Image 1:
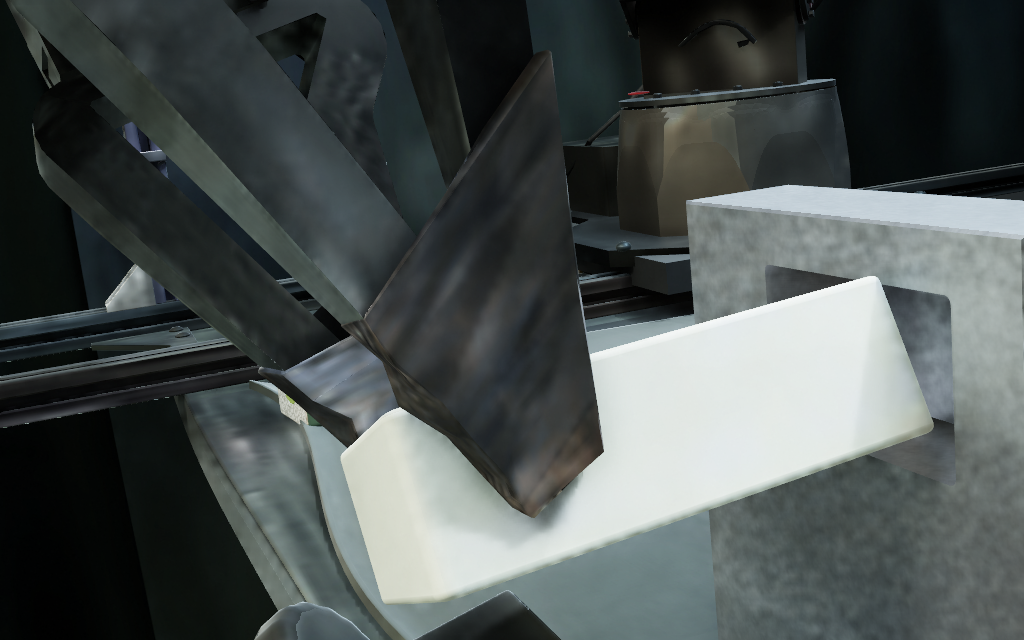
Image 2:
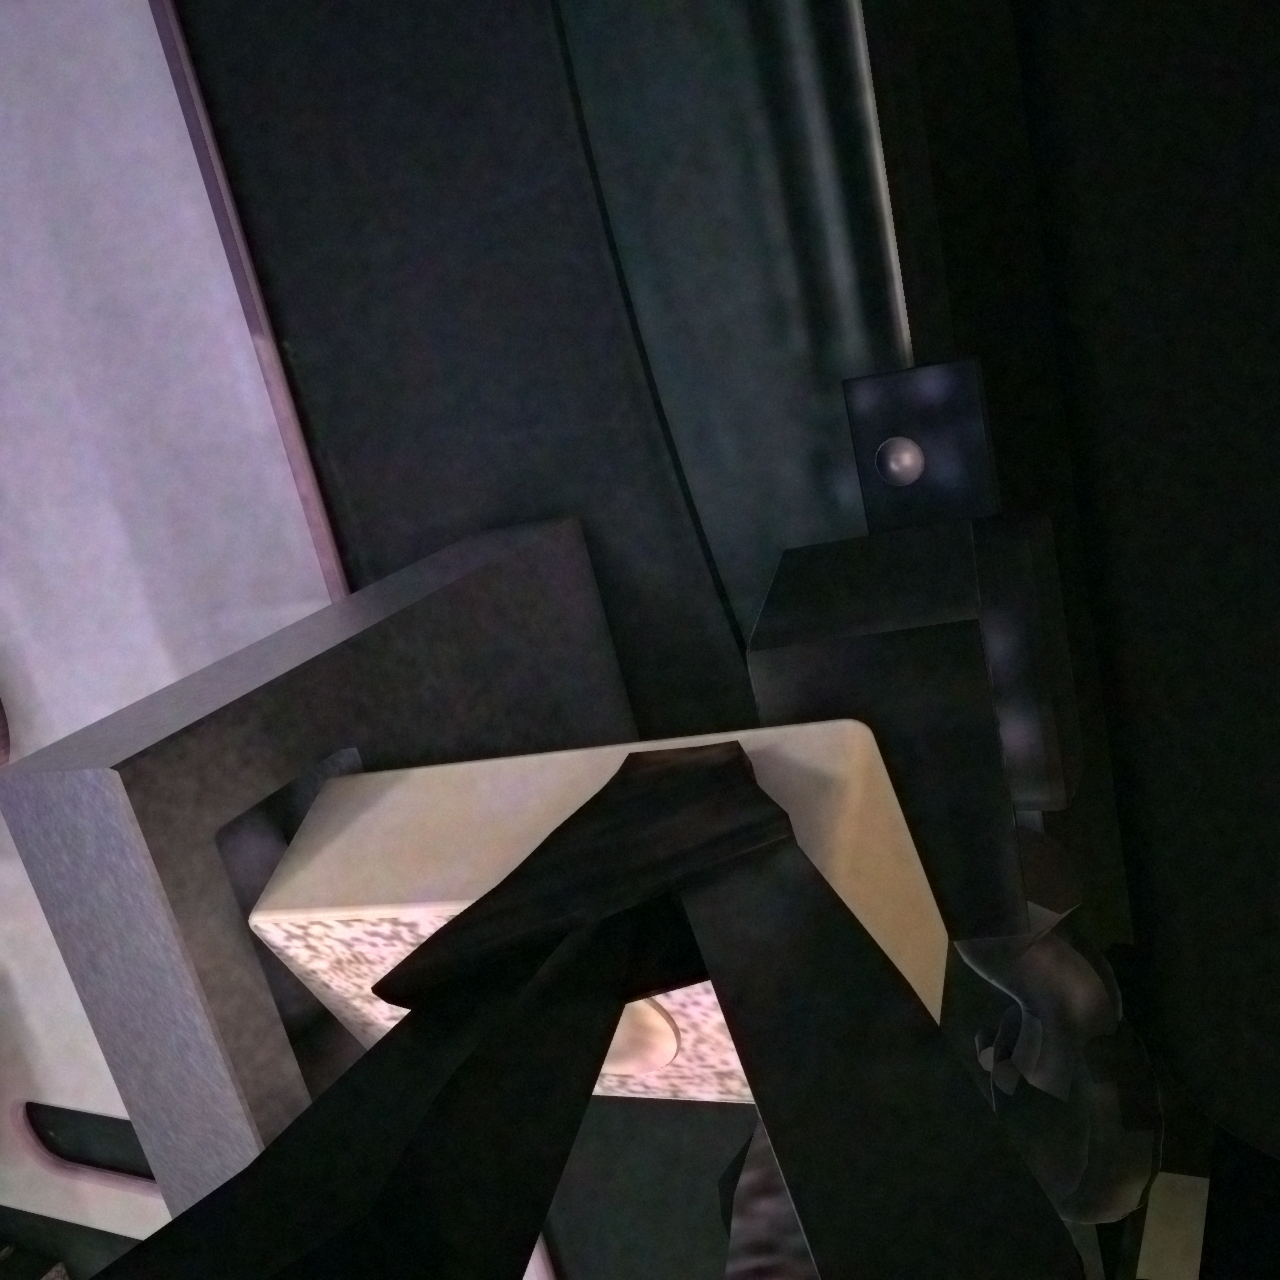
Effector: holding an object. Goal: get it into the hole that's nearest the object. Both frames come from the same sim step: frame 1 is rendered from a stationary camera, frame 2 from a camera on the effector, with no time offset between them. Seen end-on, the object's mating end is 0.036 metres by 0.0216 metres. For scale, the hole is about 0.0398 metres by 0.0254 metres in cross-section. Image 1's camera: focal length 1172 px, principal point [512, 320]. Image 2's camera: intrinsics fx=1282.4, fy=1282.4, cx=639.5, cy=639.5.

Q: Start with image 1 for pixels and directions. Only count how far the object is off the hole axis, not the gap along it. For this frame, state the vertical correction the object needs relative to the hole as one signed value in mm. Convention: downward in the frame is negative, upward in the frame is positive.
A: +1.0 mm
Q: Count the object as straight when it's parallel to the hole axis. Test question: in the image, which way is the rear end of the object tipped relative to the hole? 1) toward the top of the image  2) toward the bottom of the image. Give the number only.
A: 2
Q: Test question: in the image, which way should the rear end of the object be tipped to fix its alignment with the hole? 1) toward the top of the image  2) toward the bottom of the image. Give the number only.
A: 1
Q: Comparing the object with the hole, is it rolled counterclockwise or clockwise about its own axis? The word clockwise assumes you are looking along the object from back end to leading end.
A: Counterclockwise
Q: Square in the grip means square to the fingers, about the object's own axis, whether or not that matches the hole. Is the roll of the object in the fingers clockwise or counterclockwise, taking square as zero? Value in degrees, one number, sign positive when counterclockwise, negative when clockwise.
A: 8.0
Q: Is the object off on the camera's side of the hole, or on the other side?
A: the other side
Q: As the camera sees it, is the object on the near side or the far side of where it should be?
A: the far side
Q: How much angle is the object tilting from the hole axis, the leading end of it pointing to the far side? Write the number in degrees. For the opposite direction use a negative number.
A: 0.3
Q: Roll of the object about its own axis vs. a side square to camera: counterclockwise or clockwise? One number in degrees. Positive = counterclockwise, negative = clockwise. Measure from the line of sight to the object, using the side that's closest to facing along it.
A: 1.3
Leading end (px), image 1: [836, 376]
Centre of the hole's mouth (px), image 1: [851, 365]
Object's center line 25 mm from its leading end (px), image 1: [690, 422]
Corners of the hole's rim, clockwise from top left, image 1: [764, 263], [950, 296], [956, 488], [774, 419]
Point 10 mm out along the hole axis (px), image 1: [793, 378]
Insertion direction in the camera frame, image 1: [0.92, -0.17, 0.36]
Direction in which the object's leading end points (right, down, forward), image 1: [0.90, -0.23, 0.38]
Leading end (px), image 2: [360, 933]
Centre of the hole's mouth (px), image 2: [338, 928]
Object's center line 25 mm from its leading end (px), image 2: [527, 925]
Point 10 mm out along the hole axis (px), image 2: [400, 930]
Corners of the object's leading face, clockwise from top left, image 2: [321, 775], [458, 942], [397, 1086], [238, 920]
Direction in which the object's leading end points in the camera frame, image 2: [-0.88, 0.14, 0.46]
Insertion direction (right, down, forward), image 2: [-0.86, 0.09, 0.50]
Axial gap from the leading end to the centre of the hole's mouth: 1.5 mm
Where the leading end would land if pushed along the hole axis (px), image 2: [351, 932]
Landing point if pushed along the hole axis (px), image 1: [844, 374]
